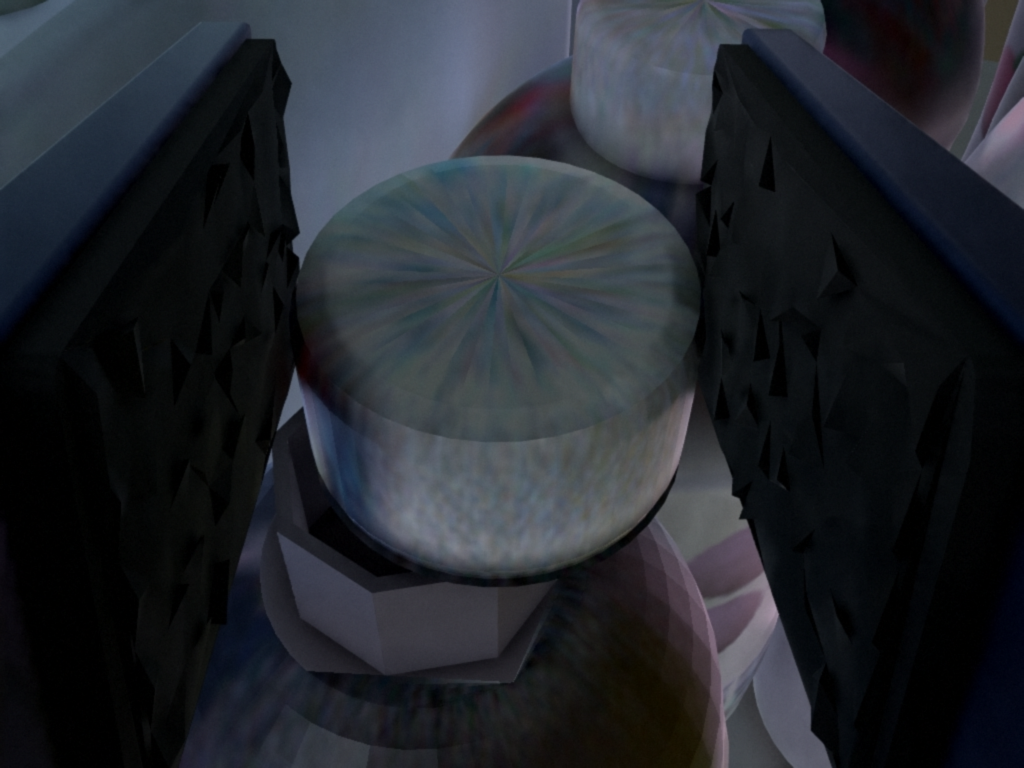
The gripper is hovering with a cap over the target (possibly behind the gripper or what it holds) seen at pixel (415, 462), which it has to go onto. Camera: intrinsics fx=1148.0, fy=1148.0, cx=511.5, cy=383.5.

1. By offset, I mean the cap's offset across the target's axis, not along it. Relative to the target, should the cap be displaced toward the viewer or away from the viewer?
Toward the viewer

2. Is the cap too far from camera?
Yes

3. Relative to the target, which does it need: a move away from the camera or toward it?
toward

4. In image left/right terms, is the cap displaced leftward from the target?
No
